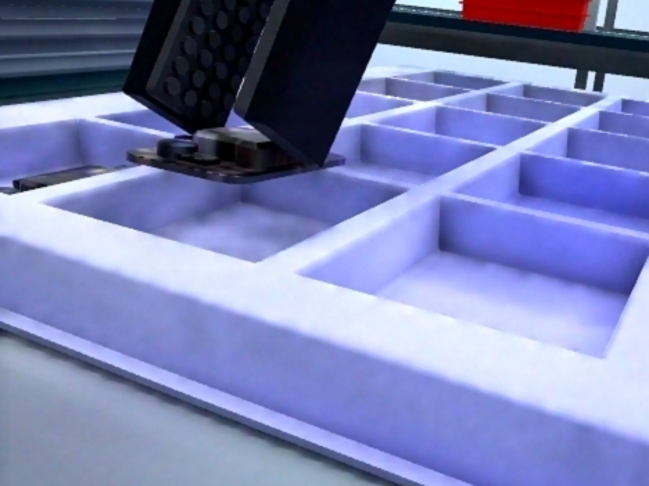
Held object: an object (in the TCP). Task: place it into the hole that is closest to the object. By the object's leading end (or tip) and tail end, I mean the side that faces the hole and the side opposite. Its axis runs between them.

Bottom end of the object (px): [246, 161]
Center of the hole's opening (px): [245, 194]
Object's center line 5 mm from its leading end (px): [247, 136]
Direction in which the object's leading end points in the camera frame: [-0.13, 0.95, 0.28]
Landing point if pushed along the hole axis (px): [246, 194]
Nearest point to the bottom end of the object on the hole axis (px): [245, 161]

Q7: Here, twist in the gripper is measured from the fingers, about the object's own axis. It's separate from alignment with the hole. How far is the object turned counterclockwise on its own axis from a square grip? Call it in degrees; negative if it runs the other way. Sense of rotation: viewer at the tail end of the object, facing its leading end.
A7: 2

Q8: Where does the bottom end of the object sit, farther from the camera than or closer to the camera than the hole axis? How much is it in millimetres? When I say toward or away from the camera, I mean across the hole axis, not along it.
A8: Farther, 0.2 mm

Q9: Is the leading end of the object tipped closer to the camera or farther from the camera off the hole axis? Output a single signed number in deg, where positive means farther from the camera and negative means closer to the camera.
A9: -3

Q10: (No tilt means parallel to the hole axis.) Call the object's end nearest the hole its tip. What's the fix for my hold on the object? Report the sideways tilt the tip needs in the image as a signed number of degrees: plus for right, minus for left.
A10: 3°

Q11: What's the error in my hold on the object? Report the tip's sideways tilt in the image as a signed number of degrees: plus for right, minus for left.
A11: -3°
